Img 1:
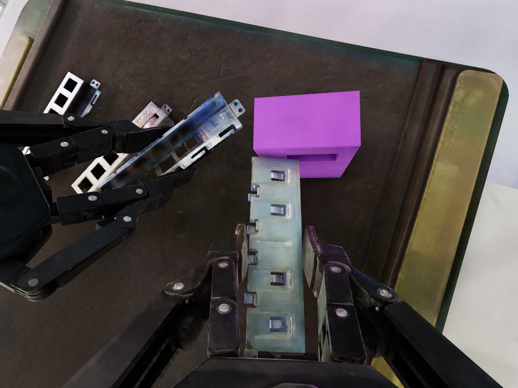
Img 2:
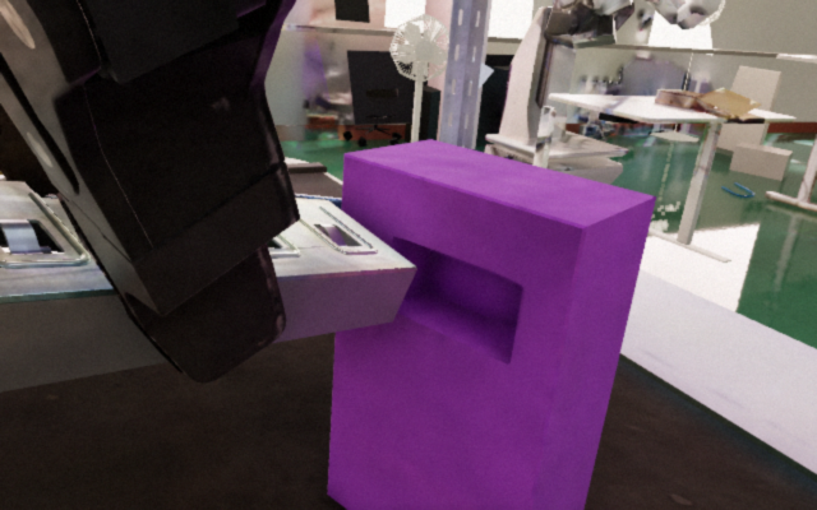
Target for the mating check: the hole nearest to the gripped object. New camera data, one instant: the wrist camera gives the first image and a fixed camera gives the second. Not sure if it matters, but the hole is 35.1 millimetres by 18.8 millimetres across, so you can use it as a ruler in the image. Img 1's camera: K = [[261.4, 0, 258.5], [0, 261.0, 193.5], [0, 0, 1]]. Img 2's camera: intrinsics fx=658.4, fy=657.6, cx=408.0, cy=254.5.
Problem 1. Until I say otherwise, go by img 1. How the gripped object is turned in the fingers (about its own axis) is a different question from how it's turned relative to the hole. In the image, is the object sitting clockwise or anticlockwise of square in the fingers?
clockwise
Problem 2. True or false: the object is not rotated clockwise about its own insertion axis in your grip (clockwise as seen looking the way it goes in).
False
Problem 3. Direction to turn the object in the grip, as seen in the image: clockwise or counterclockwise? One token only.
counterclockwise
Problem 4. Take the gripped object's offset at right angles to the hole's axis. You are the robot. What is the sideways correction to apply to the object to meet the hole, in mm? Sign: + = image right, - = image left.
+24.5 mm
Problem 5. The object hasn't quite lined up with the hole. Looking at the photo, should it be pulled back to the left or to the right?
It should be pulled back to the right.
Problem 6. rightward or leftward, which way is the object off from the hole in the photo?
leftward
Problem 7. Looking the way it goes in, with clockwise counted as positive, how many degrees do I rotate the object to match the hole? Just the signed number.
-14
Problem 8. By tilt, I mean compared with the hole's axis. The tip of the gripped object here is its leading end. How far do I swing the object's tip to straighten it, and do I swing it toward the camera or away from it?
12°, toward the camera
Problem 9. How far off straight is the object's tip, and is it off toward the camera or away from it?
12°, away from the camera
